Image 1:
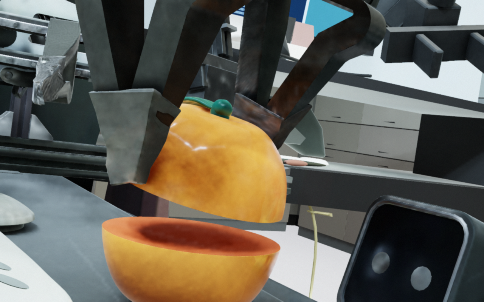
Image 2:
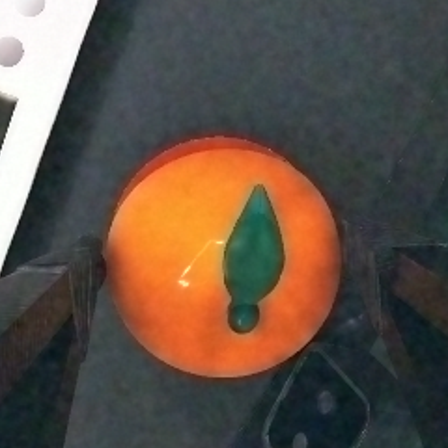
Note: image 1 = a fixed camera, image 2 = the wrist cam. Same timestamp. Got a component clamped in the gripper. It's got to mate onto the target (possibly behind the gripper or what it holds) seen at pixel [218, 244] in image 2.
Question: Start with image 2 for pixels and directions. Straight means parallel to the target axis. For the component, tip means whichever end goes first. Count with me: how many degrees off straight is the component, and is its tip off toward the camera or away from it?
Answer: 11 degrees, toward the camera.
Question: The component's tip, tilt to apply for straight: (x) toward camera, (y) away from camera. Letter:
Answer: y
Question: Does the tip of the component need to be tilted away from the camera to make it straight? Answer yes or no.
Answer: yes
